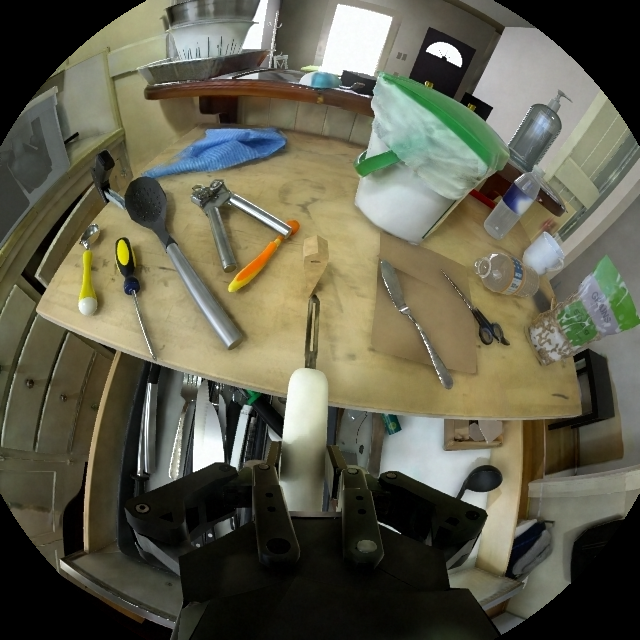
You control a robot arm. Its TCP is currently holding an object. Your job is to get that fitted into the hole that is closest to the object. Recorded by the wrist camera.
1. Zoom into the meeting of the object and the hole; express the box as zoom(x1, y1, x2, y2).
zoom(260, 240, 370, 350)
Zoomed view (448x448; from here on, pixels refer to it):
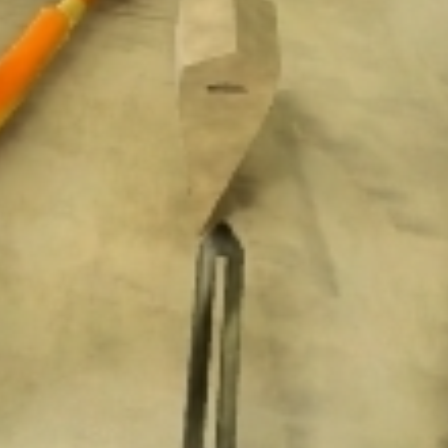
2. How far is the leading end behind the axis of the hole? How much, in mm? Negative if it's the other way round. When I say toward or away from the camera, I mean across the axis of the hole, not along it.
-4.9
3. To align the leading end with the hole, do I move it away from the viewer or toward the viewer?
Away
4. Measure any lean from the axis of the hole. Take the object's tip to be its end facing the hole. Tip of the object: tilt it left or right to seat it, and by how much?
Left by 6°
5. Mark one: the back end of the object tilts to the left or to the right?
left
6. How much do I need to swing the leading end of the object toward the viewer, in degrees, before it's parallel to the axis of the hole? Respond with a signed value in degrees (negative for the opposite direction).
5
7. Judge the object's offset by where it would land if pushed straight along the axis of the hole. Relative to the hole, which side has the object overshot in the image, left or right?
Left
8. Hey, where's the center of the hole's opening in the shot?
(228, 87)
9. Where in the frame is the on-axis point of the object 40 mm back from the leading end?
(209, 387)
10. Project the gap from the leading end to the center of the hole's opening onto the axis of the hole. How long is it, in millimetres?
41.4 mm
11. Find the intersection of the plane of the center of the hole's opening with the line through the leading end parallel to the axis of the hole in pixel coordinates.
(218, 75)
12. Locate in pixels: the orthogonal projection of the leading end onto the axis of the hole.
(234, 233)
